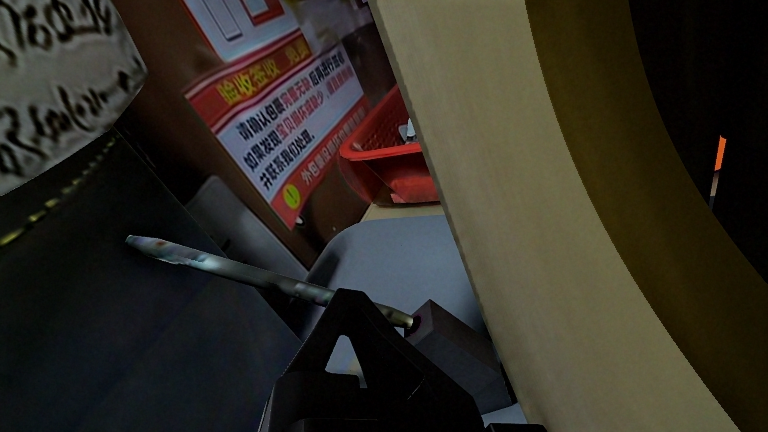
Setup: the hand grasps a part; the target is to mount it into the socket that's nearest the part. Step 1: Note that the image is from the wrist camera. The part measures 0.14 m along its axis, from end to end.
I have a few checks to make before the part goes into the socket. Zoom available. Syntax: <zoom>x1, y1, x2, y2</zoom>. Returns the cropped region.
<zoom>360, 260, 460, 360</zoom>
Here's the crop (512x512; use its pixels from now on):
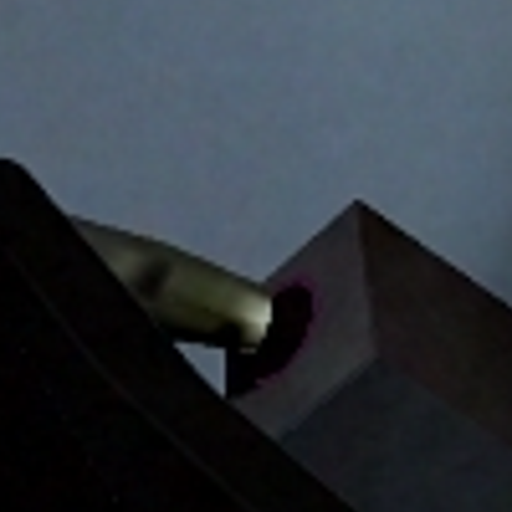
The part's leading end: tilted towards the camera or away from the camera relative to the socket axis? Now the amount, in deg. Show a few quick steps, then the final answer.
If it were straight, the part would be seen about 62° from end-on
It's seen about 74° from end-on
Its tail end leans 74 - 62 = 12° away from the camera, so its leading end points towards the camera
Final answer: 12° towards
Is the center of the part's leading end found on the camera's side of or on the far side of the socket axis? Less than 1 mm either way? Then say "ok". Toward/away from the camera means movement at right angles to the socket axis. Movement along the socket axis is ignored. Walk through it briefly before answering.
Leading end at (260, 319), socket at (279, 330)
Gap along the axis ≈ 4.1 mm
Pushed straight in, it lands at (291, 339)
Its miss has a component of 15.0 px towards the camera
Scale that way ≈ 4.88 px/mm
Offset = 15.0 / 4.88 = 3.1 mm
Final answer: camera's side
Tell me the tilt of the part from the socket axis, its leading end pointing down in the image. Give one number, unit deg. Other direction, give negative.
-17
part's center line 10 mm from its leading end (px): (165, 291)
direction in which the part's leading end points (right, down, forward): [0.95, 0.31, 0.11]
